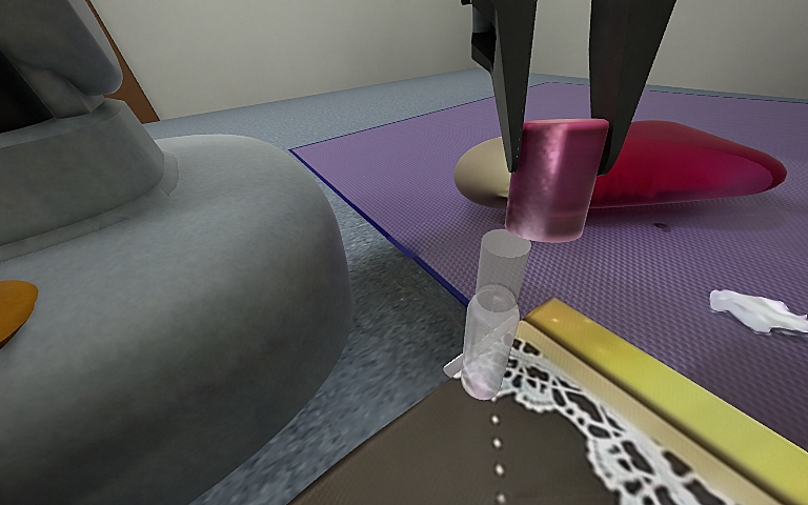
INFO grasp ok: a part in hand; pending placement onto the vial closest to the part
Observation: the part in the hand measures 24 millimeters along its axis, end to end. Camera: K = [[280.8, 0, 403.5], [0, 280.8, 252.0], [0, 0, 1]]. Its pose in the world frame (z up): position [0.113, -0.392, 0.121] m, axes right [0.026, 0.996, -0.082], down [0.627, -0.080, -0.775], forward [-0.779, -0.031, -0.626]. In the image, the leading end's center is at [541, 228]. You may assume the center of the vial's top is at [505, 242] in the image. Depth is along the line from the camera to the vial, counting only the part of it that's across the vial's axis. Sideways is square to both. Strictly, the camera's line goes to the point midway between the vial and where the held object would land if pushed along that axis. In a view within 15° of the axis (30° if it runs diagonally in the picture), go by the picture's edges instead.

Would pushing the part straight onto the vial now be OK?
No. Tilt the part's rear end 3 deg right and 13 deg closer to the camera, pivoting on its leading end. Move the part 7.4 mm left. Then slide it straight on.

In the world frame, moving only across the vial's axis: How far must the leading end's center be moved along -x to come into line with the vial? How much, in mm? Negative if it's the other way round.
3.6

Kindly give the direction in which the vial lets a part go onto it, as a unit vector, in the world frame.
[0.00, 0.00, -1.00]

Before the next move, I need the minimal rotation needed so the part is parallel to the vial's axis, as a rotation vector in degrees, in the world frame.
[3, 13, 0]

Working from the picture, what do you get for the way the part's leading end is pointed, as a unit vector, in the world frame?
[0.22, -0.04, -0.97]
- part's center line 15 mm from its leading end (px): [553, 163]
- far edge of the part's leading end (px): [542, 217]
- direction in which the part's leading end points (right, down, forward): [0.04, 0.90, 0.44]
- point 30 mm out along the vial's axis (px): [527, 121]
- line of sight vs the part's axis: 70 deg
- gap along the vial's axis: 6.2 mm
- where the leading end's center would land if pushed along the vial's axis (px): [536, 248]
